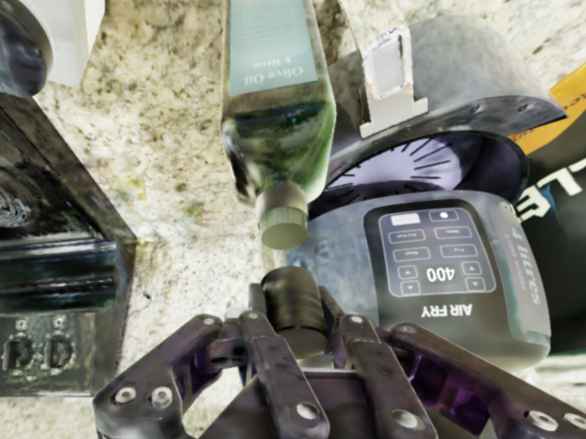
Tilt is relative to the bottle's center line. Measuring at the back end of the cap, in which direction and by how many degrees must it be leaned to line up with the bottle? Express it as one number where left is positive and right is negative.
+2°

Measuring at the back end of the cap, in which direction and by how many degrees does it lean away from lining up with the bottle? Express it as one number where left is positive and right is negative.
-2°

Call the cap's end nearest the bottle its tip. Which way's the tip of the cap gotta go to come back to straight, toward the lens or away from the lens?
Toward

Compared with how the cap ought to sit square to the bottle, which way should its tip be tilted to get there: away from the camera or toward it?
Toward it
